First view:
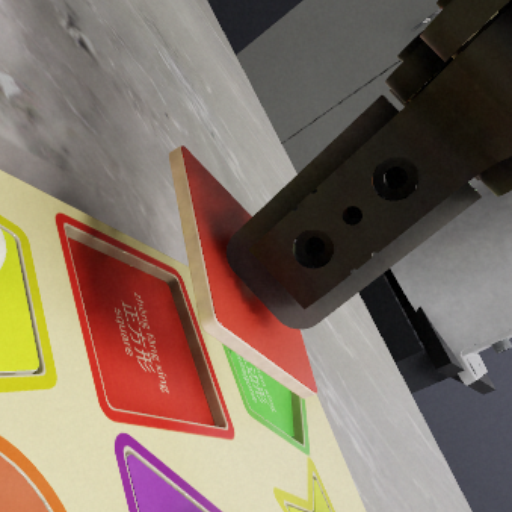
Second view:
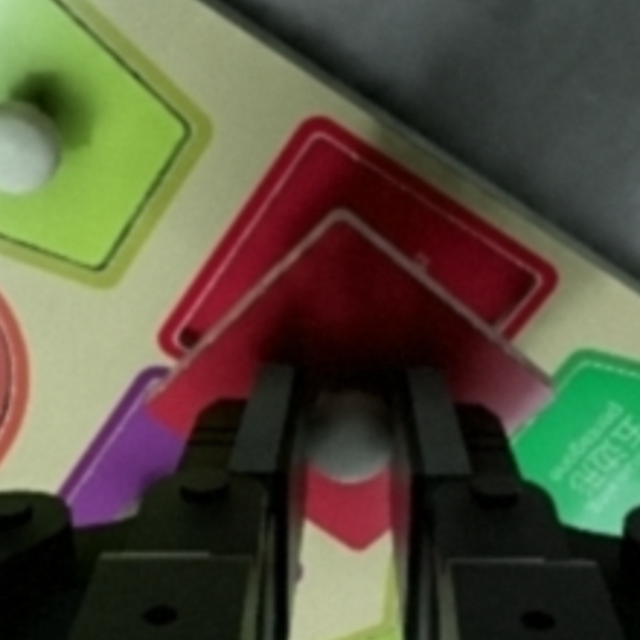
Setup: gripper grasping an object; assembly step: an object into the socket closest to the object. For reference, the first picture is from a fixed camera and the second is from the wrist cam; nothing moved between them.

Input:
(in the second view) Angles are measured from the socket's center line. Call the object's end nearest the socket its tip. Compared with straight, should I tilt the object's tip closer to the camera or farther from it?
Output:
Farther from the camera.

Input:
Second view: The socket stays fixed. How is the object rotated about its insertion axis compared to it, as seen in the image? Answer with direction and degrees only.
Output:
clockwise 9 degrees

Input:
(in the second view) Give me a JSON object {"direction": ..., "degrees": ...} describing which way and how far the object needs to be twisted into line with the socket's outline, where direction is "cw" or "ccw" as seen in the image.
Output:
{"direction": "ccw", "degrees": 9}

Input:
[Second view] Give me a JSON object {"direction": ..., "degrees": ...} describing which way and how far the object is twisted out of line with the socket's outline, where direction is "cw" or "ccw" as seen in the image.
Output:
{"direction": "cw", "degrees": 9}
